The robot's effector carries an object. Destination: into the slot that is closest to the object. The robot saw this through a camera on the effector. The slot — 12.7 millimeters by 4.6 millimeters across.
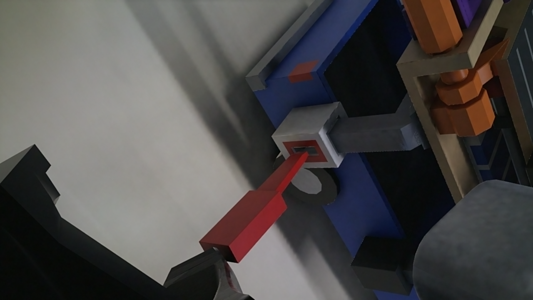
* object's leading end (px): x=303, y=152
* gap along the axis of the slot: 1 mm
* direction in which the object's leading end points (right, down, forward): [0.56, -0.54, 0.63]
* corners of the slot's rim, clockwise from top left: x=292, y=148, x=313, y=147, x=318, y=155, x=296, y=156

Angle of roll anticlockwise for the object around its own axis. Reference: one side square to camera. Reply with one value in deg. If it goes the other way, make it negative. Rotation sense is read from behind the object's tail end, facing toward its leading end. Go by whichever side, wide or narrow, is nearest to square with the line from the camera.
-33

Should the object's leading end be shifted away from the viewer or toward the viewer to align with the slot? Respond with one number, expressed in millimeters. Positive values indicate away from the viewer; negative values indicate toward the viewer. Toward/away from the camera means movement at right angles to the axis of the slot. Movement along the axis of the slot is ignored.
0

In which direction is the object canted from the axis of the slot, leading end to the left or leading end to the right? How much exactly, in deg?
right, 6 degrees

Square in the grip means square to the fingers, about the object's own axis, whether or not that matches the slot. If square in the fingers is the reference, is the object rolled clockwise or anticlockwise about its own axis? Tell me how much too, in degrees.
clockwise, 3 degrees
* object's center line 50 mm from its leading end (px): x=242, y=216
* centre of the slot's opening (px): x=304, y=151

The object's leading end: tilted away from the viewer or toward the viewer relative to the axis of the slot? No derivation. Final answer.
away
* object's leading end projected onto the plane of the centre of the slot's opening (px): x=304, y=151
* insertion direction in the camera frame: [0.51, -0.65, 0.57]
